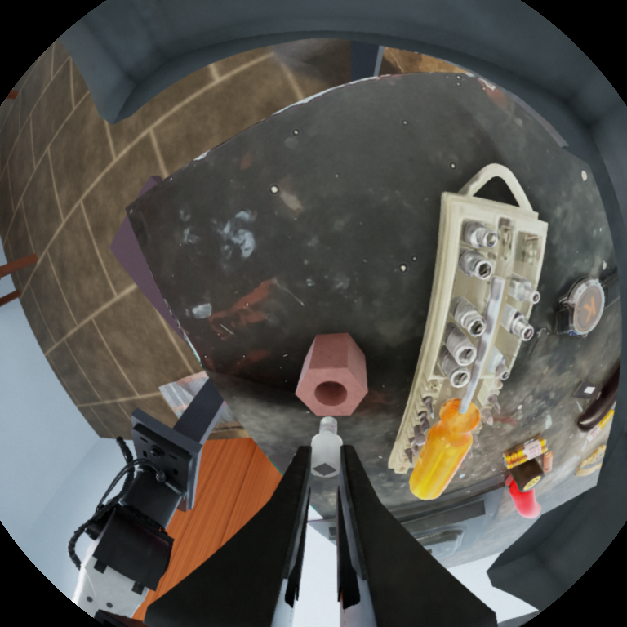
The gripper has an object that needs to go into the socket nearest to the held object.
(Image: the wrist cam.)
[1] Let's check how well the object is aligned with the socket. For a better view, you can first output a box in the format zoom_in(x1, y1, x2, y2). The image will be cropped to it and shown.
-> zoom_in(250, 320, 440, 510)
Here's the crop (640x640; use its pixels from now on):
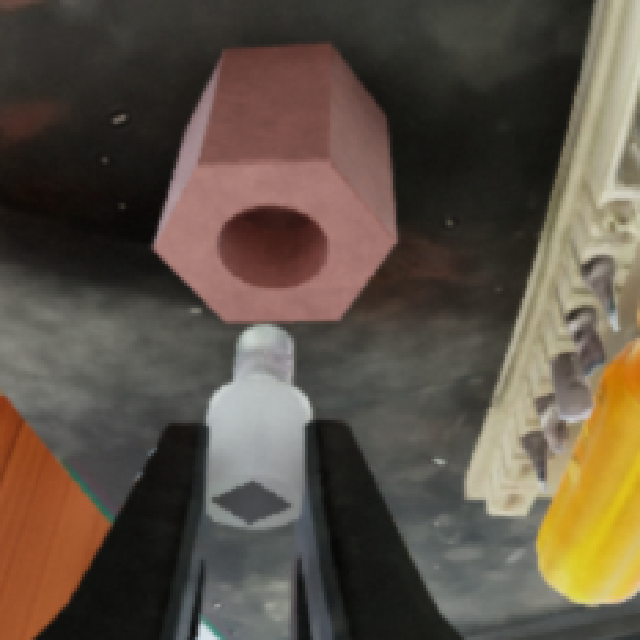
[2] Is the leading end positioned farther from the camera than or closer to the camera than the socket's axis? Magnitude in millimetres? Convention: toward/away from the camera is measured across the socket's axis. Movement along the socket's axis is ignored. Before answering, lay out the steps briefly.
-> Leading end at [265, 342], socket at [272, 249]
Gap along the axis ≈ 25.4 mm
Pushed straight in, it lands at [279, 219]
Its miss has a component of 30.0 px closer to the camera
Scale that way ≈ 5.01 px/mm
Offset = 30.0 / 5.01 = 6.0 mm
Answer: 6.0 mm closer
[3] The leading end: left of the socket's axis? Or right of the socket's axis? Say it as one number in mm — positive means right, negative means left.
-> +0.5
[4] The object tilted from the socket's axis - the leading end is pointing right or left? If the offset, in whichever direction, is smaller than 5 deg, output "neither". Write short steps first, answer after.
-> Leading end at [265, 342]
20 mm back along its center line: [254, 468]
If it were straight, that would be at [250, 468]
The difference has a component of 3.9 px right
At about 9.14 px/mm, that's 3.9 / 9.14 = 0.4 mm
Its tail end leans asin(0.4 / 20) = 1° that way, so its leading end points left
Answer: neither
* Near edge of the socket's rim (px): [277, 205]
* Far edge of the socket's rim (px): [268, 289]
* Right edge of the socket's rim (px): [328, 254]
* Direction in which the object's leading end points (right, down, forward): [0.10, -0.38, 0.92]
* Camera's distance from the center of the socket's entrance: 13.6 cm
